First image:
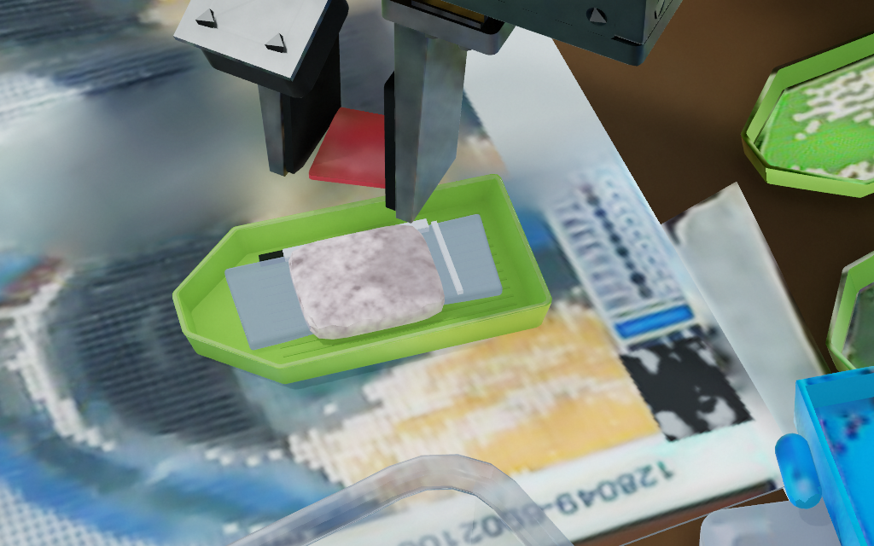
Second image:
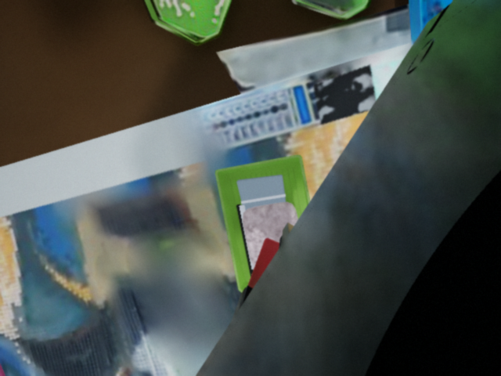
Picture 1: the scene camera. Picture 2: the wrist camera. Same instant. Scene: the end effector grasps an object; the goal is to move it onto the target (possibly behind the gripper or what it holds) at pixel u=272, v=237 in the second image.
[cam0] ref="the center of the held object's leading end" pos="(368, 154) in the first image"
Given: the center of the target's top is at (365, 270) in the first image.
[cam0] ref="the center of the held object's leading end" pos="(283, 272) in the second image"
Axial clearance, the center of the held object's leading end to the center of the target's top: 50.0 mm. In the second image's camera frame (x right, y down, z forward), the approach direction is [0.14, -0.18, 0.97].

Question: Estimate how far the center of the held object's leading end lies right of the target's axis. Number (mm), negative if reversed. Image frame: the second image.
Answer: 8.1

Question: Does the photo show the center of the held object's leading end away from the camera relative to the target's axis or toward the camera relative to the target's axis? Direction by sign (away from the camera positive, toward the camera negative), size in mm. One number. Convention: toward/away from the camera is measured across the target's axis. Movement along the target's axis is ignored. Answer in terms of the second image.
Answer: -3.2

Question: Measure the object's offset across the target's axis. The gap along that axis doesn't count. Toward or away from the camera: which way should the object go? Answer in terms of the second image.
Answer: Away from the camera
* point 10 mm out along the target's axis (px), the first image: (364, 243)
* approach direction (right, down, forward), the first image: [0.02, 0.67, 0.74]
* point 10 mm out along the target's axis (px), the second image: (270, 243)
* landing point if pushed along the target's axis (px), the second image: (287, 234)
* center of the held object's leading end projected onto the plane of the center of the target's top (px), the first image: (375, 294)

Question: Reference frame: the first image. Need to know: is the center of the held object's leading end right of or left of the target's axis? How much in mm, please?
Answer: right, 2.2 mm

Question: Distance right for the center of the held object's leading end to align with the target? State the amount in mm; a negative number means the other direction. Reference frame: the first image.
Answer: -2.2
